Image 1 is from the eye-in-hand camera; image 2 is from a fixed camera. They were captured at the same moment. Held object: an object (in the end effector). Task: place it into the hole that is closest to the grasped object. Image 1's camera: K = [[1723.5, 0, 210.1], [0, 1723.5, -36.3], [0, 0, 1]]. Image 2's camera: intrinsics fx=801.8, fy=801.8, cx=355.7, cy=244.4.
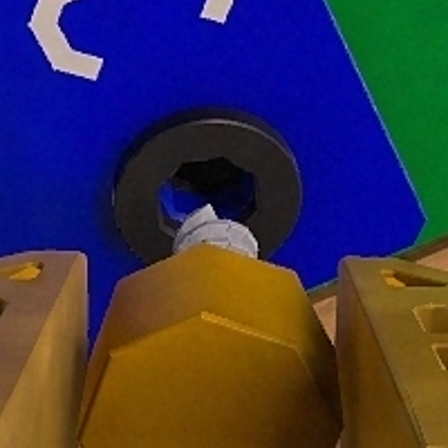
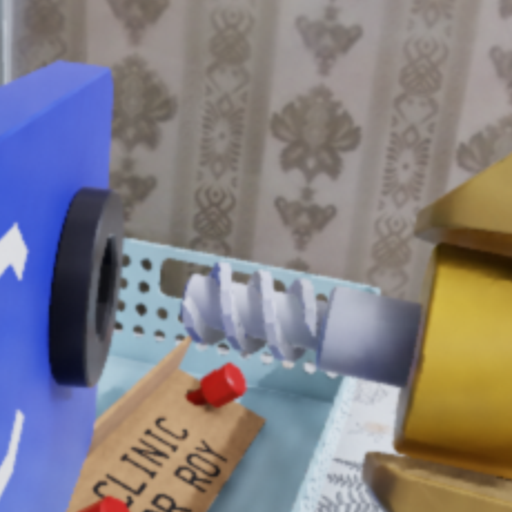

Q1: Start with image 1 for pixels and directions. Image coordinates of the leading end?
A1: (215, 241)

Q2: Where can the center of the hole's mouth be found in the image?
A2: (209, 203)

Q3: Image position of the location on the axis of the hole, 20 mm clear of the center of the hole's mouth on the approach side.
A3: (226, 297)

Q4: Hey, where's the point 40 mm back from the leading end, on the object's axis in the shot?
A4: (210, 410)

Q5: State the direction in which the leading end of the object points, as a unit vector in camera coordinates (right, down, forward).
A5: [0.02, -0.26, 0.96]

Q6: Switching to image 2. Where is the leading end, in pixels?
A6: (187, 297)

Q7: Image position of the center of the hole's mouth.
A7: (106, 287)

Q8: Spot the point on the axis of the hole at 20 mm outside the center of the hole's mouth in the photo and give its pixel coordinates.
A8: (271, 303)

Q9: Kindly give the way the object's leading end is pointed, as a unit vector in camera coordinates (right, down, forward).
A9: [-0.98, -0.21, 0.04]

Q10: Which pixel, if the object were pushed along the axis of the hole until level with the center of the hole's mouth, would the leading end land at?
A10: (105, 289)

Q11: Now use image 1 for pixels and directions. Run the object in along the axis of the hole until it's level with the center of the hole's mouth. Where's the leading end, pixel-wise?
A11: (207, 197)

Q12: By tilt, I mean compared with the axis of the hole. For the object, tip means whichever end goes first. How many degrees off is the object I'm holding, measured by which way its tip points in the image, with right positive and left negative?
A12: 5°

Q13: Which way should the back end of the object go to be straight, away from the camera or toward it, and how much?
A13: Away from the camera, 11 degrees.

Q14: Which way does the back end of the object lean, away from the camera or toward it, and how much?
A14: Toward the camera, 11 degrees.

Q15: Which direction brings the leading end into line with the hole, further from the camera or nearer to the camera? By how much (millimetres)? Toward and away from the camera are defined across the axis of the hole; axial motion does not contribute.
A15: Further, 1 mm

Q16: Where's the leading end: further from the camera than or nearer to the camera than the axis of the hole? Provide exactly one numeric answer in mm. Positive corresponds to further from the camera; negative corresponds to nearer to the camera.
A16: -1
